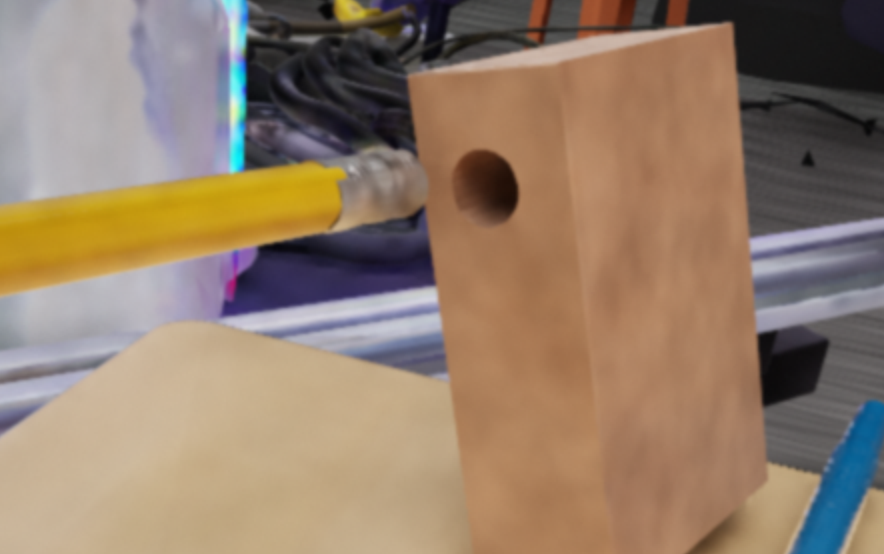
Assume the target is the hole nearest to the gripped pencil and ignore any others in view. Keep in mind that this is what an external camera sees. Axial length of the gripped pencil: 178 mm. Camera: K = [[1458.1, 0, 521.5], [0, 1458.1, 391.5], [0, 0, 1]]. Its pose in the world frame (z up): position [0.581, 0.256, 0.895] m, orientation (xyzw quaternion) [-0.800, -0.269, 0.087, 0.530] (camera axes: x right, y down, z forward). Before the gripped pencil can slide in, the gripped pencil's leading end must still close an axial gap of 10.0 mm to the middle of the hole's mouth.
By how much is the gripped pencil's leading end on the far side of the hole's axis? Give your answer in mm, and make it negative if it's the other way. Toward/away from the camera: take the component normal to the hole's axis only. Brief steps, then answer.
Leading end at (400, 183), hole at (484, 188)
Gap along the axis ≈ 10.0 mm
Pushed straight in, it lands at (449, 168)
Its miss has a component of 27.0 px to the far side
Scale that way ≈ 6.82 px/mm
Offset = 27.0 / 6.82 = 4.0 mm
Answer: 4.0

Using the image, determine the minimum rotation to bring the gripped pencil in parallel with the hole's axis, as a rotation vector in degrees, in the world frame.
[4, 0, 2]

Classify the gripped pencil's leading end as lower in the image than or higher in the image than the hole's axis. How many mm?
Higher, 3.5 mm

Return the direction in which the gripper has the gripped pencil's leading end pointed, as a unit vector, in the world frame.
[0.03, 1.00, -0.07]

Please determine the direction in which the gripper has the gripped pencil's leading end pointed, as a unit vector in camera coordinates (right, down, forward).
[0.54, -0.22, 0.82]

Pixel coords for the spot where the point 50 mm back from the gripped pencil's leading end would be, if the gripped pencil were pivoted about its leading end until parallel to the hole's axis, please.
(62, 287)

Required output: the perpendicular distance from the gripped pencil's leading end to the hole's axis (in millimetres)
5.3 mm
